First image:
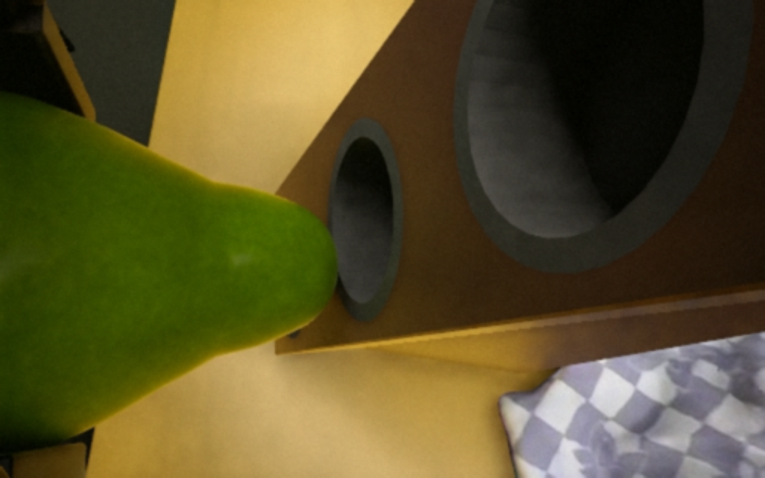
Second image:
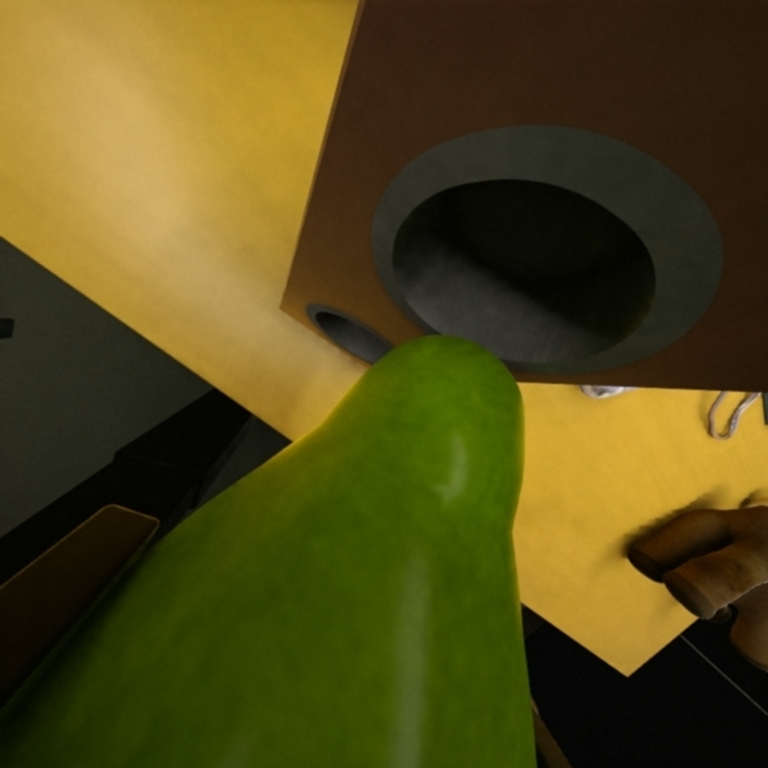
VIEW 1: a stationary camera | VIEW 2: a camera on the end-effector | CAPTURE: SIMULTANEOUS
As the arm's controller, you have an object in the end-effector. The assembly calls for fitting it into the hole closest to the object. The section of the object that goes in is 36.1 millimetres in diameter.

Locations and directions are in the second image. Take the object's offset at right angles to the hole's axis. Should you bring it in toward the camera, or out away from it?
In toward the camera
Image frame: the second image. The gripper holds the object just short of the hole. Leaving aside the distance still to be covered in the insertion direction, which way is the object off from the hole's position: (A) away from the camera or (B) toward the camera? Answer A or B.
A
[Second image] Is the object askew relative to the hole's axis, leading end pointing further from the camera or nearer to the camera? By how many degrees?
0 deg
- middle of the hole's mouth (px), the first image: (358, 220)
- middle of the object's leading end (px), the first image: (332, 264)
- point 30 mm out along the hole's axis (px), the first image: (220, 218)
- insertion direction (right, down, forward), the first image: [0.91, 0.00, 0.40]
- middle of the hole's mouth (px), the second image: (491, 301)
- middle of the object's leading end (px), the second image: (466, 351)
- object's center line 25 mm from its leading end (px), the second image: (413, 459)
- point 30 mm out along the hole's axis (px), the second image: (407, 471)
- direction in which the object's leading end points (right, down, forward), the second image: [0.47, -0.86, 0.19]
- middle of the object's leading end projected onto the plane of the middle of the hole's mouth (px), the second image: (473, 338)
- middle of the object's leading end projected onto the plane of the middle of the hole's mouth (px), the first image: (345, 264)
